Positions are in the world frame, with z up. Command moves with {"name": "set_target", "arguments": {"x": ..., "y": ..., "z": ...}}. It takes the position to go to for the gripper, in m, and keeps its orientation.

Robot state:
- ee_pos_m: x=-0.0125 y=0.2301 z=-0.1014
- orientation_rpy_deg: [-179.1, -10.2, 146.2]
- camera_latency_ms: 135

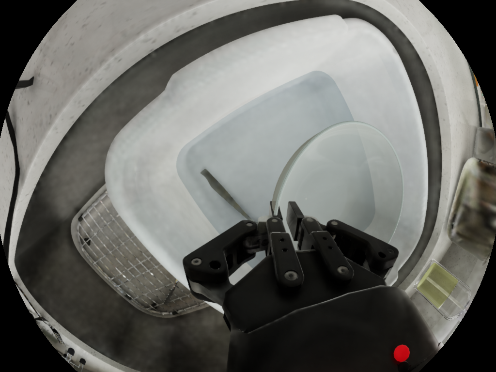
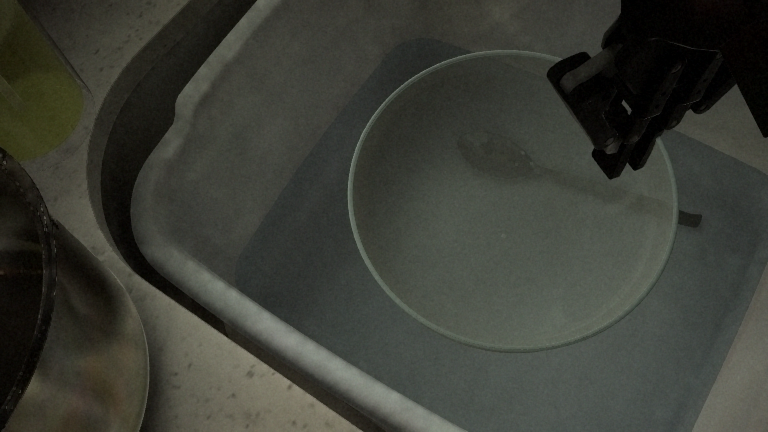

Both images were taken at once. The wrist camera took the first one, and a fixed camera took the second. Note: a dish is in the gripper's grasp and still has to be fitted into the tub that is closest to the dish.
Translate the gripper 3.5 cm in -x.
{"name": "set_target", "arguments": {"x": -0.0475, "y": 0.2301, "z": -0.1014}}
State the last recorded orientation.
[-179.1, -10.2, 146.2]
